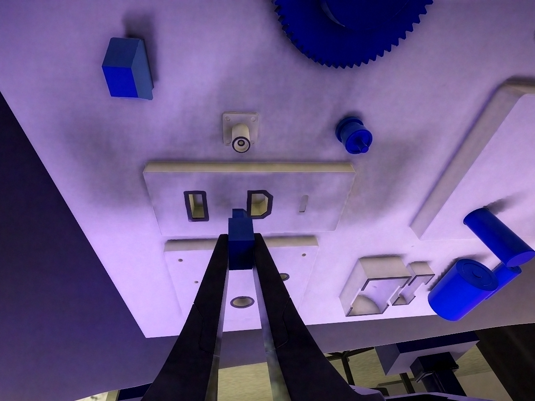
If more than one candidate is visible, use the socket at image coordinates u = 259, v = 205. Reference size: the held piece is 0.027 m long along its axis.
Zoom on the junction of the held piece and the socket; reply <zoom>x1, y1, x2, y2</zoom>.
<zoom>180, 170, 280, 270</zoom>
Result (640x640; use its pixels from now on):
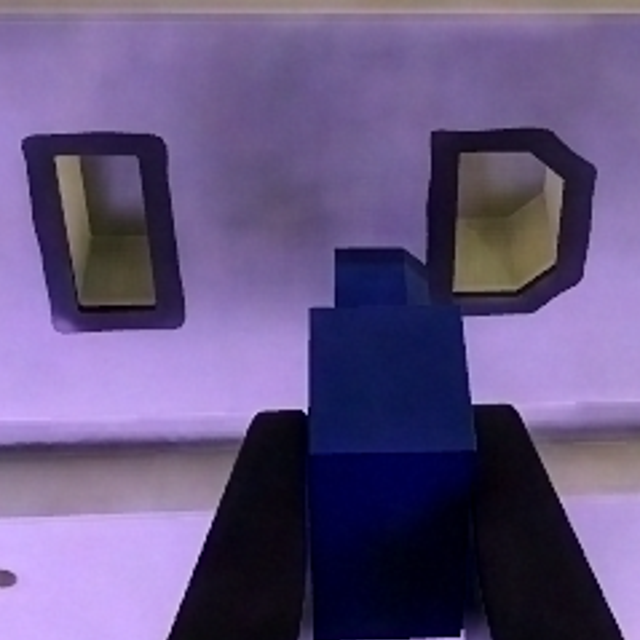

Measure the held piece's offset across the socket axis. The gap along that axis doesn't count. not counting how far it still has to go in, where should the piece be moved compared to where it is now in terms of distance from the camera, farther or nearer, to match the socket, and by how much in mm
farther, 0.7 mm

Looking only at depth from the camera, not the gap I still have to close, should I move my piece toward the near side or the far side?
Toward the far side.

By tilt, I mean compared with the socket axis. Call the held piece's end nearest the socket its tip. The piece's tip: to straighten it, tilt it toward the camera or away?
Toward, by 4.6°.

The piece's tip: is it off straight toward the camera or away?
Away, by 4.6°.

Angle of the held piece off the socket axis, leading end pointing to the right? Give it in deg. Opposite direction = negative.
-0.7

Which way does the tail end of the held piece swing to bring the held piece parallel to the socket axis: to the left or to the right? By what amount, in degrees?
Left, 0.7 deg

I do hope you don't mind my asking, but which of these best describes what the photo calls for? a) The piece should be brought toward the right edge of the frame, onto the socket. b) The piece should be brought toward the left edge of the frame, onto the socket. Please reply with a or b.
a

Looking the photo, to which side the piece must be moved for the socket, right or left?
Right

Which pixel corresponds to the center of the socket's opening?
[508, 227]

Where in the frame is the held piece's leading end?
[379, 320]

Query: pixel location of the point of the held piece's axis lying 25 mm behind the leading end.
[388, 534]

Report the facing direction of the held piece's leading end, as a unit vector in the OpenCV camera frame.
[-0.12, -0.59, 0.80]

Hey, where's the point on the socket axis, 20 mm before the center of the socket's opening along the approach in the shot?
[528, 383]

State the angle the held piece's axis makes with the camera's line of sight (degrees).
40.4 deg

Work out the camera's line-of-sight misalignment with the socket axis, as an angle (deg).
42.2 deg

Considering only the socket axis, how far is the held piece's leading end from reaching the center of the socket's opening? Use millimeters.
11.7 mm

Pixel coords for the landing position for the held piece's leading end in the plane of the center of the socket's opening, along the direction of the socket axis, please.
[376, 232]

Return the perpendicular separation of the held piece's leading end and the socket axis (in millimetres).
12.5 mm
